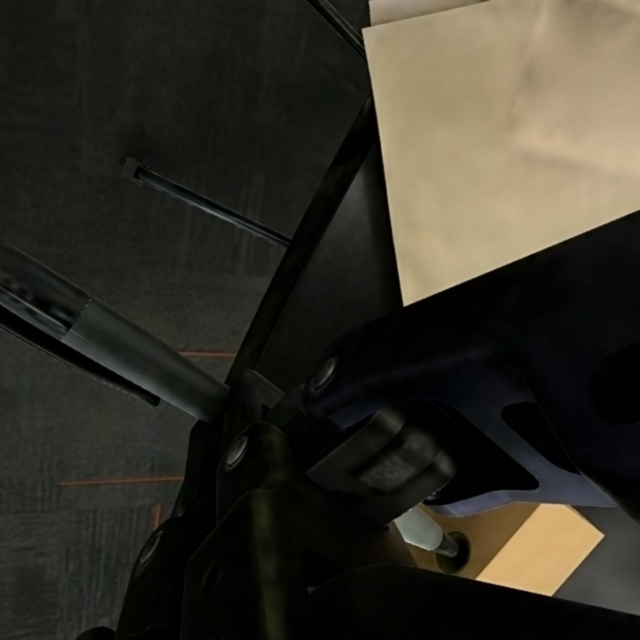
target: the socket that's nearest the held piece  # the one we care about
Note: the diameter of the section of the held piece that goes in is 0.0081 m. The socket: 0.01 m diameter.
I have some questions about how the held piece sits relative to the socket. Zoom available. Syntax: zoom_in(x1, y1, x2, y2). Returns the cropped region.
zoom_in(390, 450, 530, 590)
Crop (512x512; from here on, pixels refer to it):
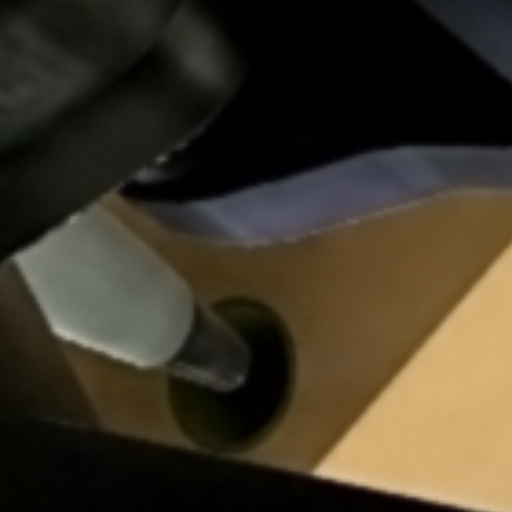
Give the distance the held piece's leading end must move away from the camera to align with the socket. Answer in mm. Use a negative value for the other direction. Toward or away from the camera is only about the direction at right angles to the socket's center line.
1.7
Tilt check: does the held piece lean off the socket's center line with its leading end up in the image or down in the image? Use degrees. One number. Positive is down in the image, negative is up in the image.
2
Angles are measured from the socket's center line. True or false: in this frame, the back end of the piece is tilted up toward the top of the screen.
True
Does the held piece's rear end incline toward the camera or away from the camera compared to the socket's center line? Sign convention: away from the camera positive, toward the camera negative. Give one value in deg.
6
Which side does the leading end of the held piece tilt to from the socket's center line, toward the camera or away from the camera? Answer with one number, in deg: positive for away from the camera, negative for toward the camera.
-6
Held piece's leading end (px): (231, 365)
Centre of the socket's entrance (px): (231, 374)
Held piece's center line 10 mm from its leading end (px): (142, 310)
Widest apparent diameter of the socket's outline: 139 px
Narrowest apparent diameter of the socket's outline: 111 px
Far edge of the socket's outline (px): (183, 347)
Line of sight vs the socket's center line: 38°
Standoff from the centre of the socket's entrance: 2.5 mm
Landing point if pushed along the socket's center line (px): (250, 376)
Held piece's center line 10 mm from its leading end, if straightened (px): (149, 320)
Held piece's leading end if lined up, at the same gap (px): (211, 363)
